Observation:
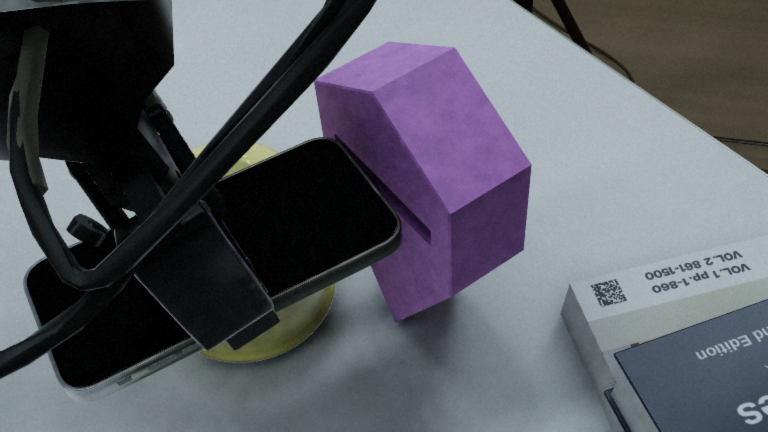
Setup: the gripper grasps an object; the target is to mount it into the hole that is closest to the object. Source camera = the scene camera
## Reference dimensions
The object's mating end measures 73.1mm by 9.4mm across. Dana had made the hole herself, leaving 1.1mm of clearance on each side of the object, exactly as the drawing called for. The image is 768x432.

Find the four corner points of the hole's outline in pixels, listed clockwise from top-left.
[334, 132], [430, 230], [431, 247], [336, 149]
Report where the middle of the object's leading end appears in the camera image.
[370, 184]
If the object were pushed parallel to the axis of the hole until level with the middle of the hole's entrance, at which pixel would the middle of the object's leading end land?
[385, 175]
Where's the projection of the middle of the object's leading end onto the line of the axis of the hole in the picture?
[365, 196]
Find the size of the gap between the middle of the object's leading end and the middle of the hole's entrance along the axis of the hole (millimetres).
8.4 mm
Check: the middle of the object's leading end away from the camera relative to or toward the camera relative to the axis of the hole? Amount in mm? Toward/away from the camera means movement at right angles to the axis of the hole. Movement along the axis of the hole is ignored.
toward, 13.5 mm
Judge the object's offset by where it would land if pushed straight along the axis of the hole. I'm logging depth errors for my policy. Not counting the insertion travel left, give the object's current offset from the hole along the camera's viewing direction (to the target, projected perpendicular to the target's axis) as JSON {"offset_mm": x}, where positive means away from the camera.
{"offset_mm": -13.5}
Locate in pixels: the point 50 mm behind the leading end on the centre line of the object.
[267, 232]
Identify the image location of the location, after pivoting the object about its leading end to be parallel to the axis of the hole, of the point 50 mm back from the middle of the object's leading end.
[272, 240]
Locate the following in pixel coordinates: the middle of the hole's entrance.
[380, 187]
